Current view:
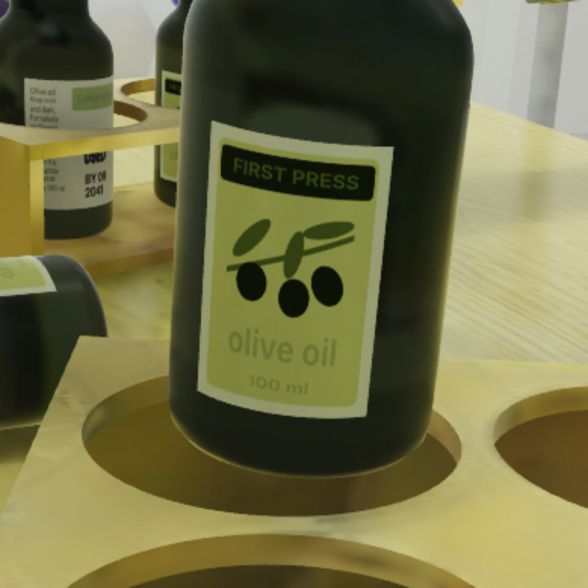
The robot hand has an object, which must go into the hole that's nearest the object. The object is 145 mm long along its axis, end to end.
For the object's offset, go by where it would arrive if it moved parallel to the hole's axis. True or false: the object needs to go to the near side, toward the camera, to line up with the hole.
False
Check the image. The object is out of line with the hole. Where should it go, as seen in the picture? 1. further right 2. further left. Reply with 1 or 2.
2
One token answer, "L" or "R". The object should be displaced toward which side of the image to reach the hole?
L
